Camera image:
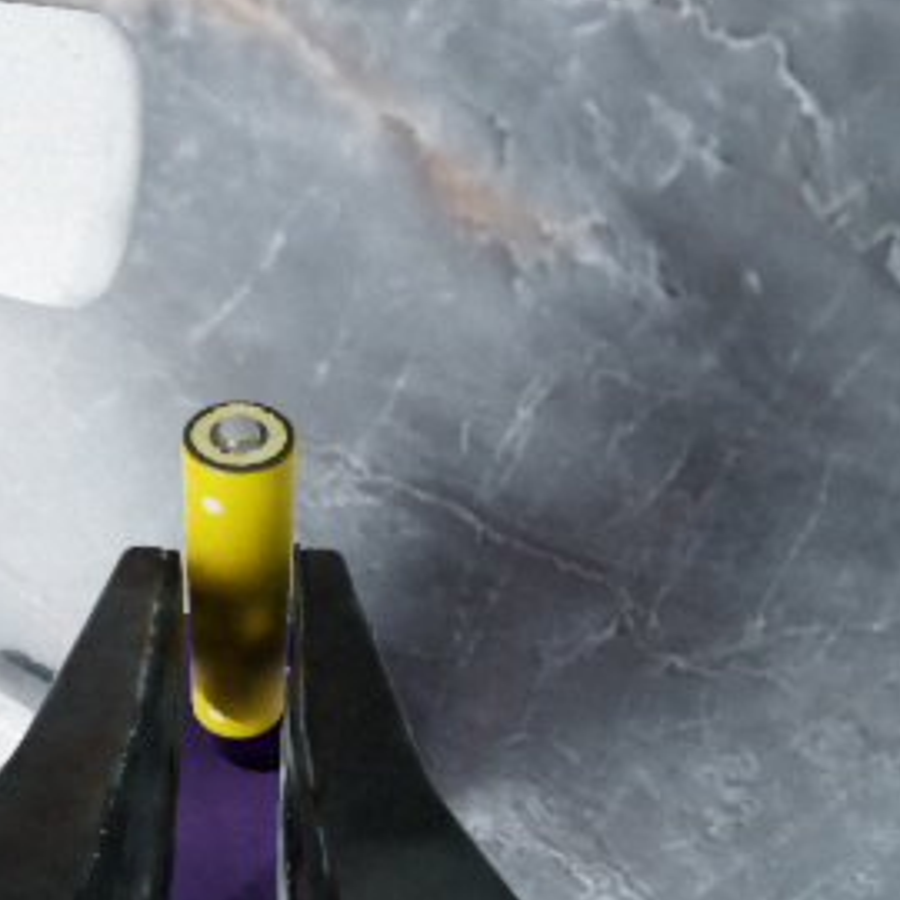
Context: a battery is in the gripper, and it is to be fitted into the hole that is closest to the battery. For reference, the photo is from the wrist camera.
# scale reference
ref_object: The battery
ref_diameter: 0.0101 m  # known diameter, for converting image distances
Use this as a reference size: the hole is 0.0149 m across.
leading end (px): (238, 708)
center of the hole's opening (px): (267, 716)
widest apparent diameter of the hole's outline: 131 px
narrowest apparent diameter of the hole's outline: 107 px
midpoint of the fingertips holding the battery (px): (239, 602)
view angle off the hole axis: 28 degrees
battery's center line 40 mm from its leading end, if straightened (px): (232, 491)
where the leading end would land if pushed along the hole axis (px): (238, 720)
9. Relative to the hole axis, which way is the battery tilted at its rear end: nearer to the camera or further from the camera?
further
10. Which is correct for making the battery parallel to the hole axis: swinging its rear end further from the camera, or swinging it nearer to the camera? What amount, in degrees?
nearer, 6 degrees
